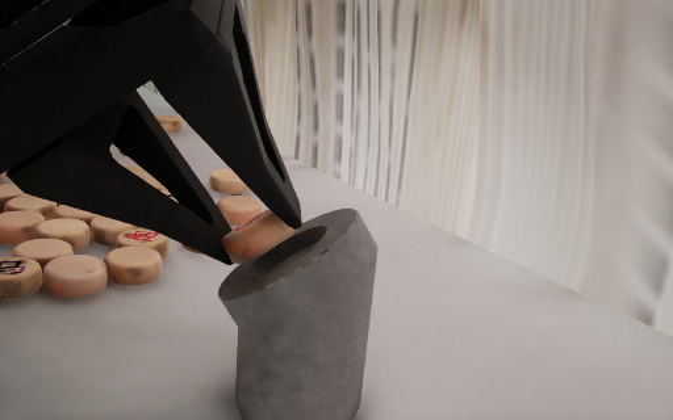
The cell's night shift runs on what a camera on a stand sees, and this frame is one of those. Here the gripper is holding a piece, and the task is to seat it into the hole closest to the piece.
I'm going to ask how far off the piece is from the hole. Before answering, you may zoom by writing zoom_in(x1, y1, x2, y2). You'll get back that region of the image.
zoom_in(190, 170, 370, 350)
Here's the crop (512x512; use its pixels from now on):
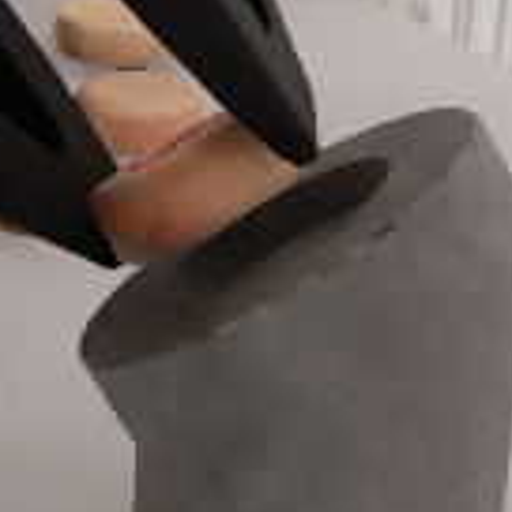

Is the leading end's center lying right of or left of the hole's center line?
left

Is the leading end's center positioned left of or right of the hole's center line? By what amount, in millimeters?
left, 5 mm

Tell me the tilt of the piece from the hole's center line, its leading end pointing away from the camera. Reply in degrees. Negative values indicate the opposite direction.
-5.9

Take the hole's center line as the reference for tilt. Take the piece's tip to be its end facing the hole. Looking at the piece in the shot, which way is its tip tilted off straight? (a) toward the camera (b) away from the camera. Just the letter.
a

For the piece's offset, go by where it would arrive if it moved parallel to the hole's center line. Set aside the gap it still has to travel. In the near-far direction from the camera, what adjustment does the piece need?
Move it nearer the camera.

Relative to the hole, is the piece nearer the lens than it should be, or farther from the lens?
Farther
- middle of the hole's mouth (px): [276, 228]
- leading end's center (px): [223, 214]
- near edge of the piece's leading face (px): [229, 226]
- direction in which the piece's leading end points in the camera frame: [0.50, 0.86, 0.12]
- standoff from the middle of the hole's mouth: 4 mm
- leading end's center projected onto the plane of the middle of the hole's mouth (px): [240, 242]
